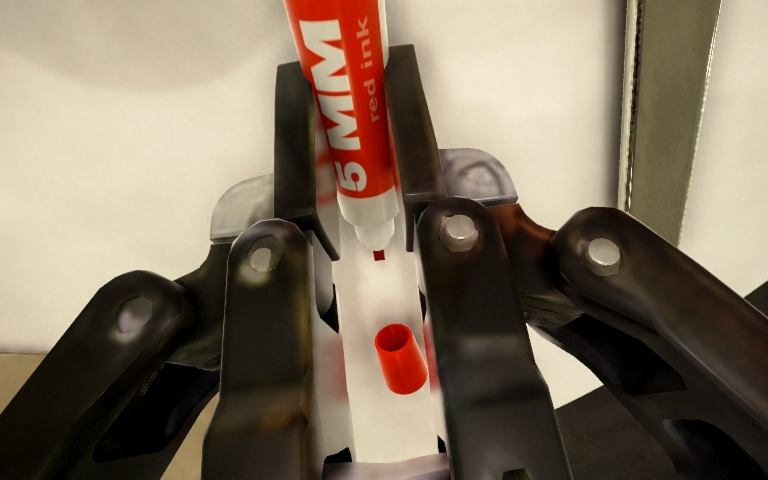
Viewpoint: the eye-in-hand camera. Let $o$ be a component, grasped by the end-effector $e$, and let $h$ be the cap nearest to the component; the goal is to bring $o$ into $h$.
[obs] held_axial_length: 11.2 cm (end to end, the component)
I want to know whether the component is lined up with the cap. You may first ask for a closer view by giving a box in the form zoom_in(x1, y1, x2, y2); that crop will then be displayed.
zoom_in(290, 150, 520, 380)
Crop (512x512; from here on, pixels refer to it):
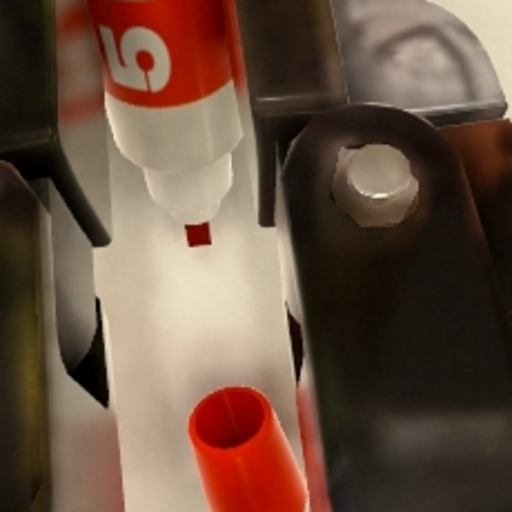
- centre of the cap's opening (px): (229, 418)
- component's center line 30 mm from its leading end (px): (169, 69)
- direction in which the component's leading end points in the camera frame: [0.10, 0.67, 0.73]
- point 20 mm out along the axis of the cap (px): (199, 336)
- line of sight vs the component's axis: 40°
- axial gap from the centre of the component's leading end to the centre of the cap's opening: 40 mm
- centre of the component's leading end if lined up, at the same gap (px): (165, 239)
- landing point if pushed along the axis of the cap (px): (259, 419)
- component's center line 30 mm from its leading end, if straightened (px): (136, 46)
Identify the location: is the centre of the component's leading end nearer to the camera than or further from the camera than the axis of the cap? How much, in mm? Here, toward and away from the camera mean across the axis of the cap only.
nearer, 2 mm
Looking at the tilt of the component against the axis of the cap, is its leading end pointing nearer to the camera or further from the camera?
further
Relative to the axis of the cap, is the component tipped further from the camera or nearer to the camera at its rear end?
nearer
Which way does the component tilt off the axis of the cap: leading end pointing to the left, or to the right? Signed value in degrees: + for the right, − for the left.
-5
